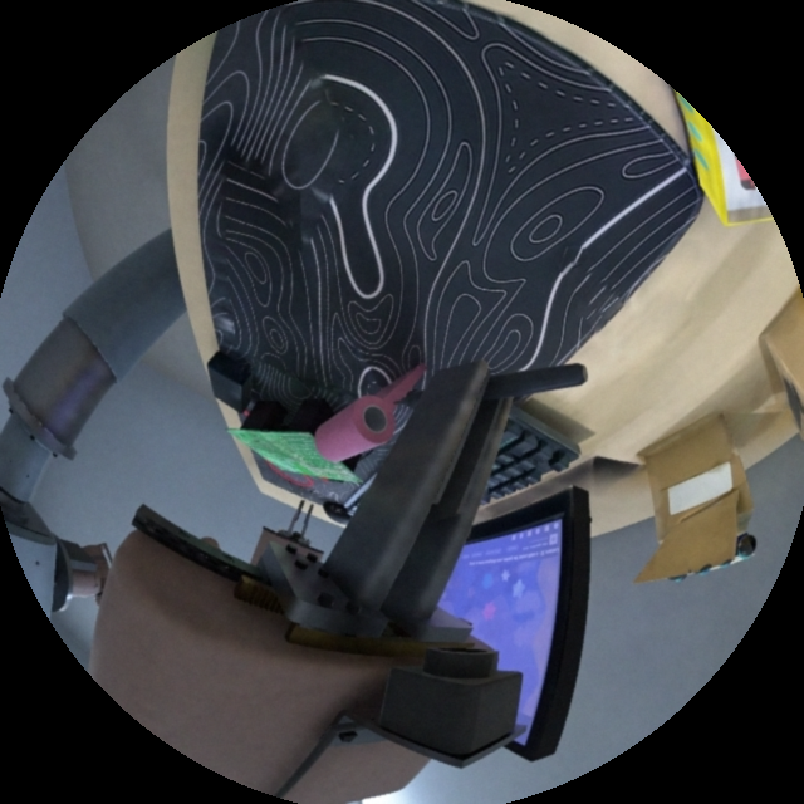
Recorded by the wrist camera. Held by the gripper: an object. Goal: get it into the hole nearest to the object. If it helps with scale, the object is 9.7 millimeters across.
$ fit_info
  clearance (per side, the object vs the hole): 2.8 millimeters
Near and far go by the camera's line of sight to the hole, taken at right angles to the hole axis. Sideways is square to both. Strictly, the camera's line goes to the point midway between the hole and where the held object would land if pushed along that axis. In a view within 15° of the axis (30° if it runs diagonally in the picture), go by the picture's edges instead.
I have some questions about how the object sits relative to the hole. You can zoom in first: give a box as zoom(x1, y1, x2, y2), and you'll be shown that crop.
zoom(310, 350, 440, 480)
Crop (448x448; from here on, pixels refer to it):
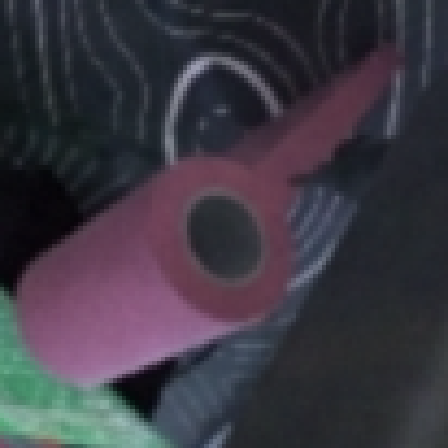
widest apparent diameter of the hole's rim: 91 px
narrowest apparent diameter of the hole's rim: 69 px
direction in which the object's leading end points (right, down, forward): [-0.58, 0.09, 0.81]
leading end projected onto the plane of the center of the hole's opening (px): [212, 224]
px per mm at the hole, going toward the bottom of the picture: 5.9

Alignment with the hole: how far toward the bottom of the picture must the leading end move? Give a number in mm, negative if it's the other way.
3

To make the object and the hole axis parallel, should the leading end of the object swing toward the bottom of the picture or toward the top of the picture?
down

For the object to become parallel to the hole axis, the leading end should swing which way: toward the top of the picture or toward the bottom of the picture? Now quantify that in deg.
down, 12°
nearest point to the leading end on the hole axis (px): [300, 196]
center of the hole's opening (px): [225, 236]
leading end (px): [286, 182]

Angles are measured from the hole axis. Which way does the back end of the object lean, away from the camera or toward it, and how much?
Toward the camera, 12 degrees.

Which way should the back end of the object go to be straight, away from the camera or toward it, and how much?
Away from the camera, 12 degrees.
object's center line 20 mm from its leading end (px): [367, 169]
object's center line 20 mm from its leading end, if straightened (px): [373, 132]
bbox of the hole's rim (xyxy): [186, 194, 261, 280]
